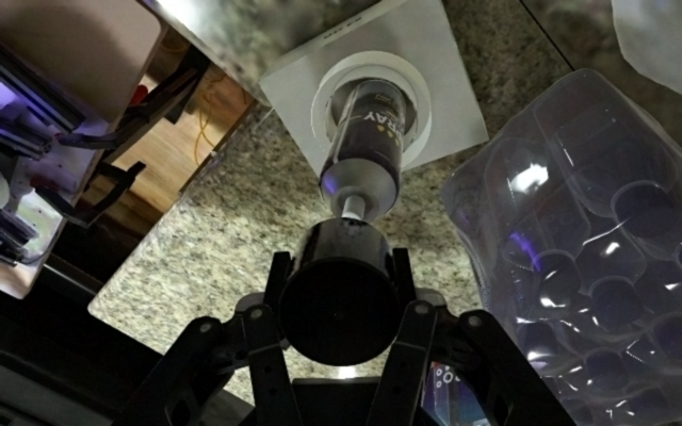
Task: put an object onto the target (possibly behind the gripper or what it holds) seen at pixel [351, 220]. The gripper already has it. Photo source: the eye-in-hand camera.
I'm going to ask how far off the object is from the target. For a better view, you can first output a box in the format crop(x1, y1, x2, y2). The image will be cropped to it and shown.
crop(260, 180, 460, 380)
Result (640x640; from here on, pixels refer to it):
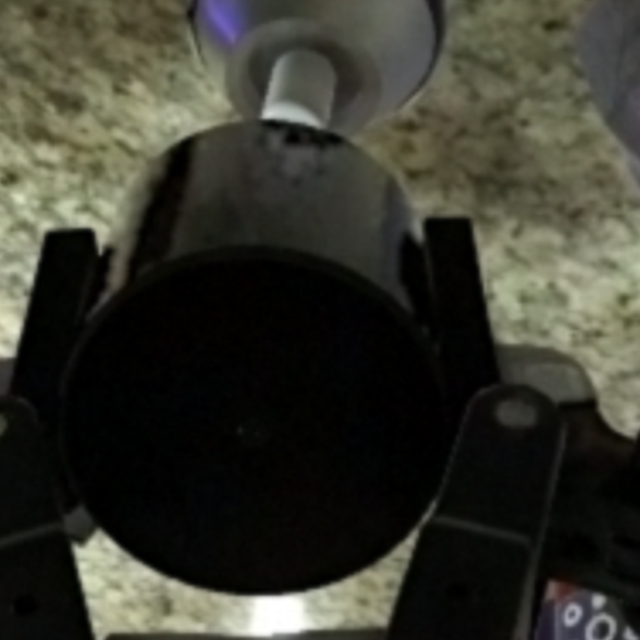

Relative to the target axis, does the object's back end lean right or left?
right

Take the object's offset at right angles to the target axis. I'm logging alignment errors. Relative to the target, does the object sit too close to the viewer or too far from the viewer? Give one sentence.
It sits too far from the viewer.

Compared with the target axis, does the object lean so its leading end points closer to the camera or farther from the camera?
farther

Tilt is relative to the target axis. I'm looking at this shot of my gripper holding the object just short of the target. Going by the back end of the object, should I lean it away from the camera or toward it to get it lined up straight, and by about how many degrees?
Away from the camera, 20°

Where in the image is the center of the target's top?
x=292, y=130

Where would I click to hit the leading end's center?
x=265, y=270

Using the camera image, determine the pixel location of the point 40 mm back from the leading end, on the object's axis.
x=255, y=401

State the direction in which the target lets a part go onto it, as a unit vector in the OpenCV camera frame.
[0.15, -0.61, 0.78]

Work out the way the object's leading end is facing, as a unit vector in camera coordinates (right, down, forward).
[0.04, -0.32, 0.95]

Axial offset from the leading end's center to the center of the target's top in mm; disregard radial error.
33.2 mm

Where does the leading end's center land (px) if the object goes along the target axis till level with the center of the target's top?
x=293, y=141

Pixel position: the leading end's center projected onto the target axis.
x=264, y=259
